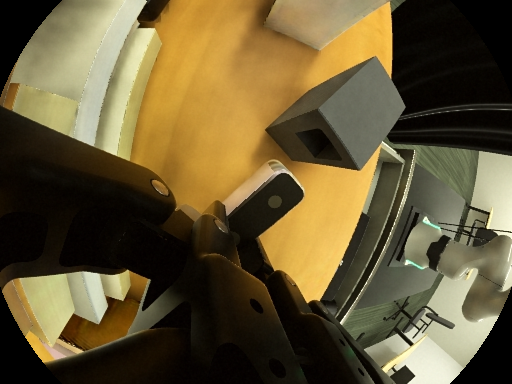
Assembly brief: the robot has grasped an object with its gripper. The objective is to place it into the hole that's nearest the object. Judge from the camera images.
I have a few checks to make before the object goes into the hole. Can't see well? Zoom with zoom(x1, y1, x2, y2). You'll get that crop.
zoom(190, 80, 400, 290)
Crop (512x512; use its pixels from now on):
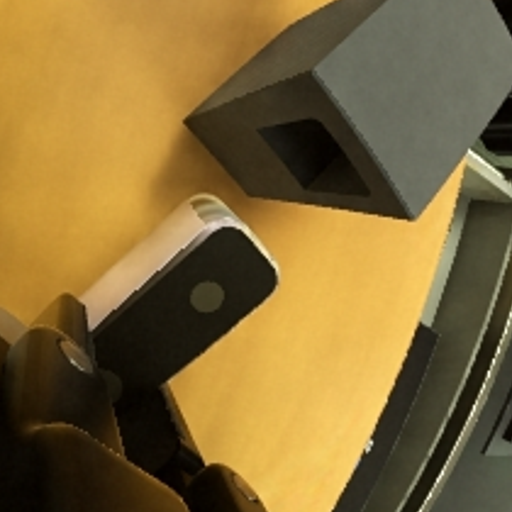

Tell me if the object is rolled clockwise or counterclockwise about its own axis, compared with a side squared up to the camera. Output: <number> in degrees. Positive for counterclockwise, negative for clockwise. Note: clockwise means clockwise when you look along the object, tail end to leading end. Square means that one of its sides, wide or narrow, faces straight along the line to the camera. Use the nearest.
-20

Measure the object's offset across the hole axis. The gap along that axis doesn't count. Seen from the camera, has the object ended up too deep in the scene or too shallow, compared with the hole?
Too shallow

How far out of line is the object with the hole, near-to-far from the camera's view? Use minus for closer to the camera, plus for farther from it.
-2 mm

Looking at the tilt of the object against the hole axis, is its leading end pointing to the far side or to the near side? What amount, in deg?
Near side, 11°

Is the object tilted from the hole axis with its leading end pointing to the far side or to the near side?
Near side

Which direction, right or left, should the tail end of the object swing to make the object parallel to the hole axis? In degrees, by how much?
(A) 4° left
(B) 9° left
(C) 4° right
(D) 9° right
C

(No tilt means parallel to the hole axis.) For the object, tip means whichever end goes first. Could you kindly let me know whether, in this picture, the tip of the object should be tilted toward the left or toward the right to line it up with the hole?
The tip should be tilted toward the left.

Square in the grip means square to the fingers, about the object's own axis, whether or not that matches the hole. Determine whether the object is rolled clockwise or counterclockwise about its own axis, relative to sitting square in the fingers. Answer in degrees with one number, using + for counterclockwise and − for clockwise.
0

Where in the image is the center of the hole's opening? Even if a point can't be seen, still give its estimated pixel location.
(310, 159)

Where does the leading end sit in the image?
(246, 227)

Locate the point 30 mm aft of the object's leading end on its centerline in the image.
(129, 329)

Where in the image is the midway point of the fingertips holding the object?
(82, 362)

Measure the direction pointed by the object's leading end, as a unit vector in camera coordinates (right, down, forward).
[0.73, -0.65, -0.18]

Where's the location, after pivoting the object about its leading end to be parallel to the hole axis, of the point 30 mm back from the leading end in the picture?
(132, 341)

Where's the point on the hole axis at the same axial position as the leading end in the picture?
(244, 228)

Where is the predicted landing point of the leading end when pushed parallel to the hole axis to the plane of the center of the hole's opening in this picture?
(314, 156)
